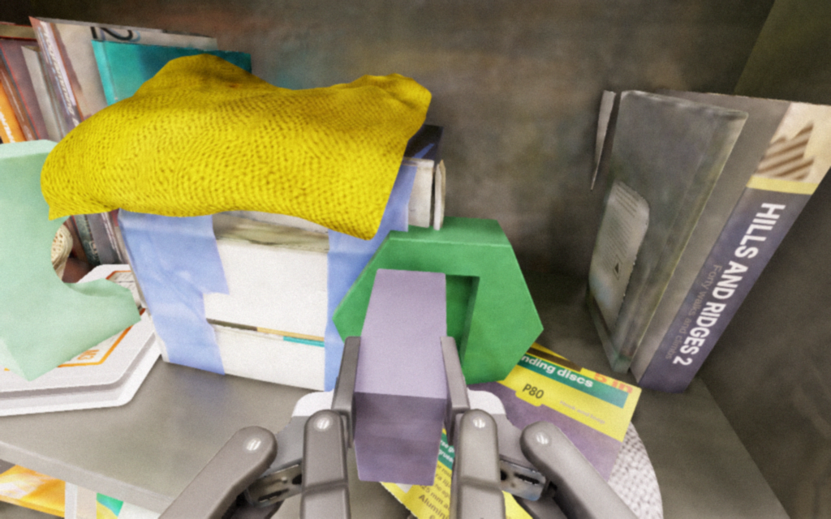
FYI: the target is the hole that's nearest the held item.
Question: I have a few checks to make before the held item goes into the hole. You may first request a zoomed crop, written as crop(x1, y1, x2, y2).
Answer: crop(290, 169, 640, 519)
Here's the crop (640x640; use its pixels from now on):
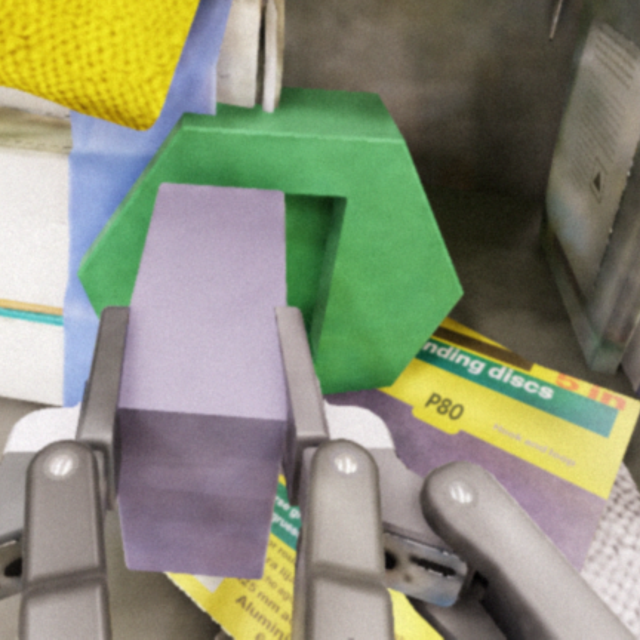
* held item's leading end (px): (218, 276)
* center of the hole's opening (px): (273, 285)
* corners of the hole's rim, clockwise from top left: (223, 189), (348, 196), (315, 365), (209, 360)
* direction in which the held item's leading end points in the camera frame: [0.06, -0.58, 0.81]
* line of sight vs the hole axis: 40°
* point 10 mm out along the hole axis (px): (275, 303)
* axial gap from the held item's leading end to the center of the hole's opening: 18.0 mm
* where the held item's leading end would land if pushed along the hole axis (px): (218, 243)
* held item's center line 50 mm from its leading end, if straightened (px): (217, 399)
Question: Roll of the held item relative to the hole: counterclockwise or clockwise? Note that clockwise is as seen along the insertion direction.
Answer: counterclockwise
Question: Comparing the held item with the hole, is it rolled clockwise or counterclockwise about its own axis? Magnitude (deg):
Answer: counterclockwise, 2°
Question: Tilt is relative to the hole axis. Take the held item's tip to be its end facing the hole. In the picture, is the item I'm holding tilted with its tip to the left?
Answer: No
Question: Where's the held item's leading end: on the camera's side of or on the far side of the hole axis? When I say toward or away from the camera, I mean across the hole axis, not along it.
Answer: camera's side
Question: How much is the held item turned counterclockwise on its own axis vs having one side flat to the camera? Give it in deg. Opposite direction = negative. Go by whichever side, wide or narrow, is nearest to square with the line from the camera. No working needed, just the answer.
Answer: 3
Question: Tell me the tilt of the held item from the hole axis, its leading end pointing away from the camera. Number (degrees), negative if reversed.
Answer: -6
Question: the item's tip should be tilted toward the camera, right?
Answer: no
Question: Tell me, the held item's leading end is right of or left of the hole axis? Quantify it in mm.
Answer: left, 18.8 mm
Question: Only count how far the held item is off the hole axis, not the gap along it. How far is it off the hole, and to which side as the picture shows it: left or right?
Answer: 18.8 mm to the left
